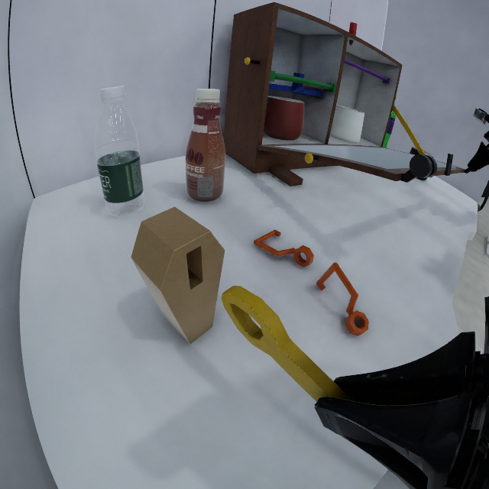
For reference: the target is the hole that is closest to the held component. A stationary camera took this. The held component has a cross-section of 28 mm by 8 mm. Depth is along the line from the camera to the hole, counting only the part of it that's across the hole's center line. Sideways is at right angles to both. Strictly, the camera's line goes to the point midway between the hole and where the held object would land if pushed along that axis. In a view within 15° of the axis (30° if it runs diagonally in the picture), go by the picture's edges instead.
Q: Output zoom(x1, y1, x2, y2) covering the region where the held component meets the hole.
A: zoom(160, 230, 400, 470)
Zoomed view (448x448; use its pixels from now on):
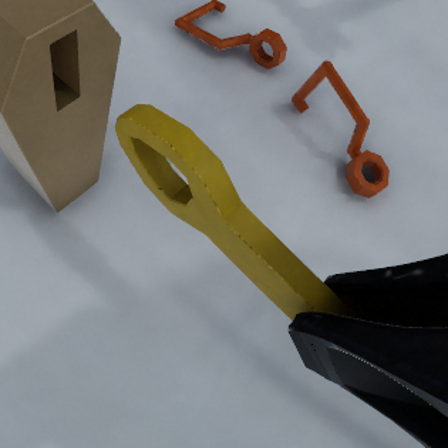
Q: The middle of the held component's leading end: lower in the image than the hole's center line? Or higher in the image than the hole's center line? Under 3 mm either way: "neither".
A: neither
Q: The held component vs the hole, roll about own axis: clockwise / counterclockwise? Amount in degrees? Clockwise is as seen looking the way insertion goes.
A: clockwise, 1°
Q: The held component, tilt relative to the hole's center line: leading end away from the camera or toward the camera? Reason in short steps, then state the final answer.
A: If it were straight, the held component would be seen about 65° from end-on
It's seen about 74° from end-on
Its rear end leans 74 - 65 = 9° away from the camera, so its leading end points toward the camera
Answer: toward
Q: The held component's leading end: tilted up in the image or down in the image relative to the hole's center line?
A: up
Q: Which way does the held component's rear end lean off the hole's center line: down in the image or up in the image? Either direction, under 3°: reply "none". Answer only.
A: down
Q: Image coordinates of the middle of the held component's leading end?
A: x=125, y=115
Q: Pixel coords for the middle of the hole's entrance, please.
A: x=66, y=73
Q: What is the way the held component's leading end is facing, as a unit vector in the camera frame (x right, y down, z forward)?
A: [-0.67, -0.65, 0.36]
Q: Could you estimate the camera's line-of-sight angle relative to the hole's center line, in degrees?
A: 55°
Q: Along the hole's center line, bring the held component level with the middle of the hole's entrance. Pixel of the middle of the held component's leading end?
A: x=70, y=70
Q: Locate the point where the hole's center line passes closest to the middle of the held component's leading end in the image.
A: x=121, y=118
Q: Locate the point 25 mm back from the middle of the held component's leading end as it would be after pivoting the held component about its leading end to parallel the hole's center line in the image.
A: x=191, y=166
